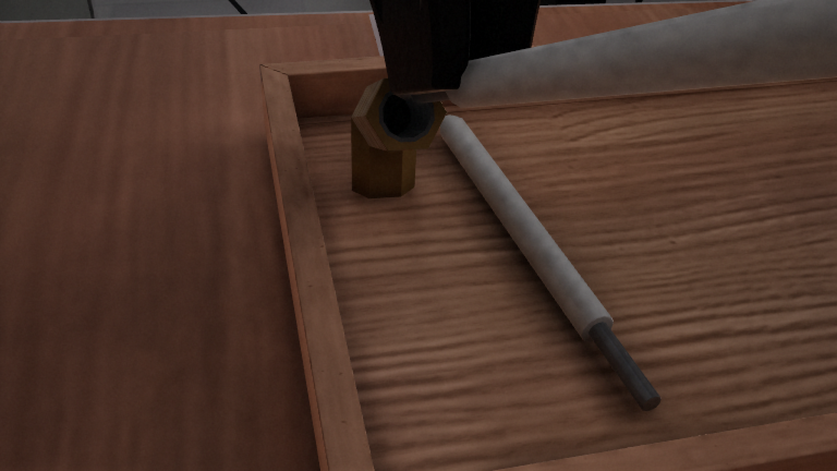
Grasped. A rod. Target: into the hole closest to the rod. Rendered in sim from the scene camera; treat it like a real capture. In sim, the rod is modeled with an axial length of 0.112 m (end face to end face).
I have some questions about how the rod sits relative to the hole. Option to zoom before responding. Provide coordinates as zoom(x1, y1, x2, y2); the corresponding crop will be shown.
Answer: zoom(370, 0, 510, 140)
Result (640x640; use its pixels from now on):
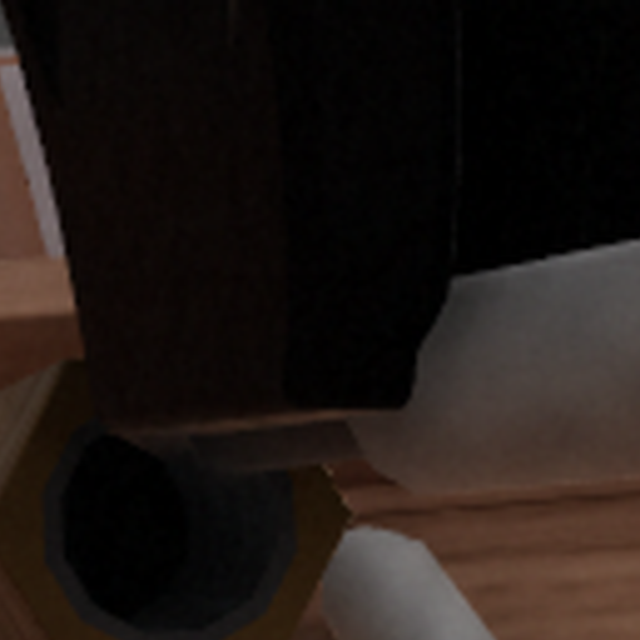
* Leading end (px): (232, 420)
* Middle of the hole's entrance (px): (169, 522)
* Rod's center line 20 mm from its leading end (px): (413, 394)
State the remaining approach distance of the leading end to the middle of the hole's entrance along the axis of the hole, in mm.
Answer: Can't tell exactly from nearly end-on: roughly 0 to 14 mm. A side view would settle it.
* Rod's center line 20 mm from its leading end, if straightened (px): (310, 400)
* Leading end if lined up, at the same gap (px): (178, 521)
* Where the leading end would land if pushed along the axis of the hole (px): (223, 422)
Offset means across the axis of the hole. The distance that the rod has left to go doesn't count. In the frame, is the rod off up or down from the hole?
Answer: up
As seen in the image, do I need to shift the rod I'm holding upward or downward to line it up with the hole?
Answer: downward
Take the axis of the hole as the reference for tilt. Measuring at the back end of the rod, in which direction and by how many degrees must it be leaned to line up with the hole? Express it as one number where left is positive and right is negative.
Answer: +12°
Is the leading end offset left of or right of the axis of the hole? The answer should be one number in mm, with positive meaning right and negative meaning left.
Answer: +2.5
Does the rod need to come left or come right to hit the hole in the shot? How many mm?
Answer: Left, 2.5 mm
